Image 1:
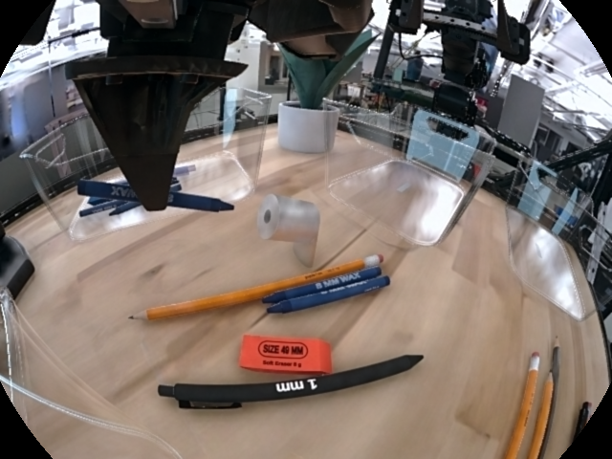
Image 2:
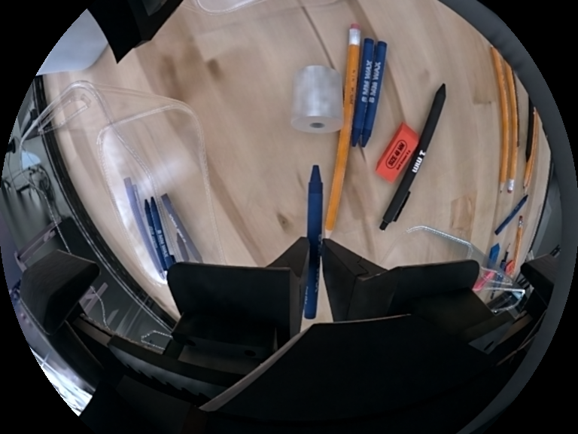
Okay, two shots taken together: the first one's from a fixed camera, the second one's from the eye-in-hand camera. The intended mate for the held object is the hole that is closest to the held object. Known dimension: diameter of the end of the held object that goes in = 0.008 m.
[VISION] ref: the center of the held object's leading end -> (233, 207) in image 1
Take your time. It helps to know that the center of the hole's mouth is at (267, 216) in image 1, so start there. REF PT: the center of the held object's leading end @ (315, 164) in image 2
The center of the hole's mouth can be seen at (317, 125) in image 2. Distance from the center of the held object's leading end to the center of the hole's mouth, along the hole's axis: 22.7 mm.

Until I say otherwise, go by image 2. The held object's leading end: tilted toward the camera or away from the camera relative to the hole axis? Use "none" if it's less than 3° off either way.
none
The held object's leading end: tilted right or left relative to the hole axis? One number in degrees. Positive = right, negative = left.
-1
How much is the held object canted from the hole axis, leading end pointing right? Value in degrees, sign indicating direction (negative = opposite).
-1
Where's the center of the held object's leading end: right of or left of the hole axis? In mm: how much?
1 mm left
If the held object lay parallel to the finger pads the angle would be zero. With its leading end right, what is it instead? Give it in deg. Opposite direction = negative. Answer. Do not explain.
0
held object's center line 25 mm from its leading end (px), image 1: (191, 201)
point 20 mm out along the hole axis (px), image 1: (237, 211)
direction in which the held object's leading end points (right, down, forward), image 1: [0.78, 0.09, 0.62]
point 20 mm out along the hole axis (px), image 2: (316, 160)
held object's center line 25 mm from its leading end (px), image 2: (315, 212)
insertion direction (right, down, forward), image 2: [0.03, -0.99, -0.12]
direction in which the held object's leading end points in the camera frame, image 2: [0.01, -0.99, -0.12]
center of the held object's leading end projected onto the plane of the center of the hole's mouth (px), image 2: (316, 124)
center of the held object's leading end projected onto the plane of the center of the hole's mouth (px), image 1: (268, 213)
